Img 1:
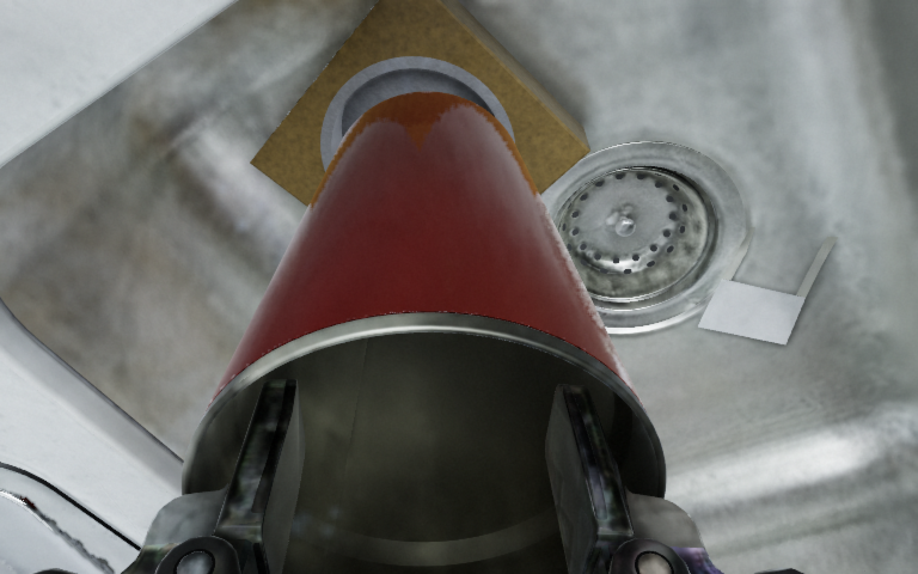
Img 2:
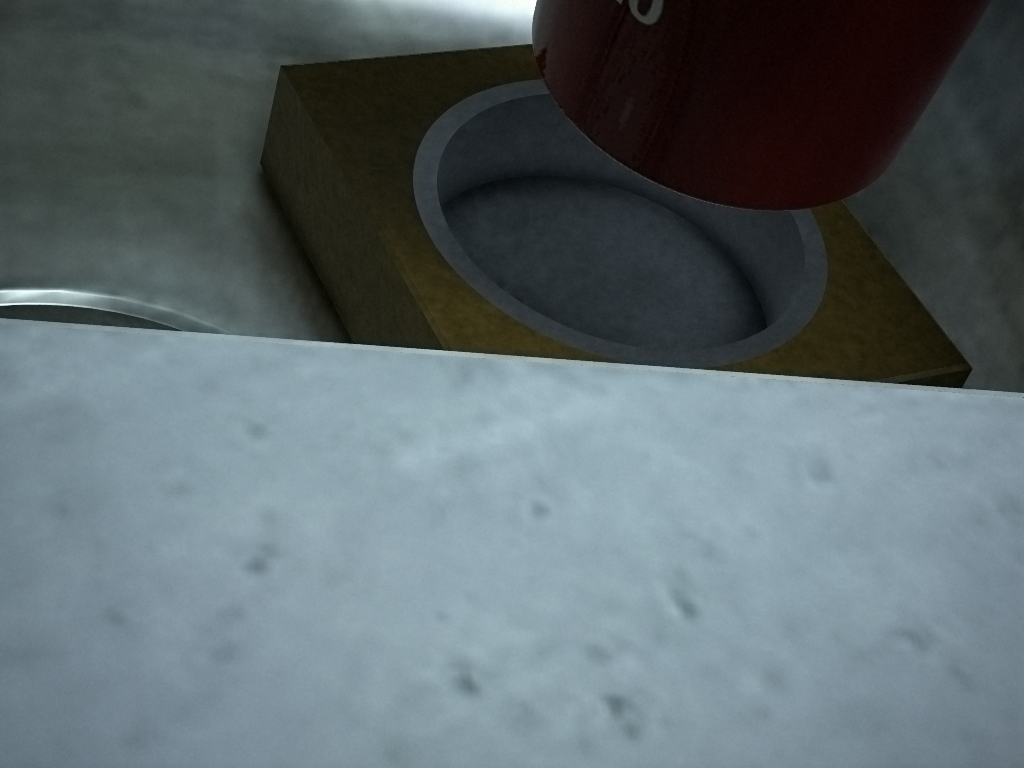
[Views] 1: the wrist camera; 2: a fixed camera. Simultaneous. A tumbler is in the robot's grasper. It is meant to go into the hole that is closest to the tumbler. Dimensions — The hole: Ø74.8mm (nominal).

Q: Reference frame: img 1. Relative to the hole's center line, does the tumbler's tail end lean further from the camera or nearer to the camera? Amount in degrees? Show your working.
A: Leading end at (428, 184)
50 mm back along its center line: (428, 254)
If it were straight, that would be at (414, 257)
The difference has a component of 5.2 px nearer to the camera
At about 2.78 px/mm, that's 5.2 / 2.78 = 1.9 mm
Its tail end leans asin(1.9 / 50) = 2° that way, so its leading end points further from the camera
=> Nearer, 2°
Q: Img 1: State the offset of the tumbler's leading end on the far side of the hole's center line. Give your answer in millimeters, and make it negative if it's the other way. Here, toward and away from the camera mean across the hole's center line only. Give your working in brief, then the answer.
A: Img 1: leading end at (428, 184), hole at (417, 156)
Img 2: leading end at (718, 76), hole at (623, 214)
Let g be the gap along the axis, d the offset away from img 1's camera, and s the offset to the right in img 1
s ≈ 6.4 mm
In img 1 it looks 8.7 mm out along the axis: 0.41 g + 0.91 d - 0.03 s = 8.7
In img 2 it looks 28.9 mm out along the axis: 0.79 g + 0.2 d - 0.57 s = 28.9
Solving: g = 43.7 mm, d = -9.9 mm
=> -9.9
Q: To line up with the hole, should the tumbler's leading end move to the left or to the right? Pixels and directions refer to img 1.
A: Left
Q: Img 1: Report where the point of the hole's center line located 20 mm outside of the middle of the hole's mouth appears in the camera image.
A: (413, 176)
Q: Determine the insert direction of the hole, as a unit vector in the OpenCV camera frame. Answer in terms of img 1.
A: [0.04, -0.58, 0.82]
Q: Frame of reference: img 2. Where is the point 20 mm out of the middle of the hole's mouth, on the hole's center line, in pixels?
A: (652, 135)
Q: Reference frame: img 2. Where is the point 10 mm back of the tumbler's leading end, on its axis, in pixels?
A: (735, 33)
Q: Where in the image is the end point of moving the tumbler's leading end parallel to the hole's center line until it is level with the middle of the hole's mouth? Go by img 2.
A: (648, 255)
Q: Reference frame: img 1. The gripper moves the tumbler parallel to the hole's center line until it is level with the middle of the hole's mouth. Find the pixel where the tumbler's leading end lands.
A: (437, 138)
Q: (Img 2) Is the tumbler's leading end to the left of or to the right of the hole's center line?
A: Right
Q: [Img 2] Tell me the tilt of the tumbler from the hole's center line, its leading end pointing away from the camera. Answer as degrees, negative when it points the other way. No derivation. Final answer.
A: 5
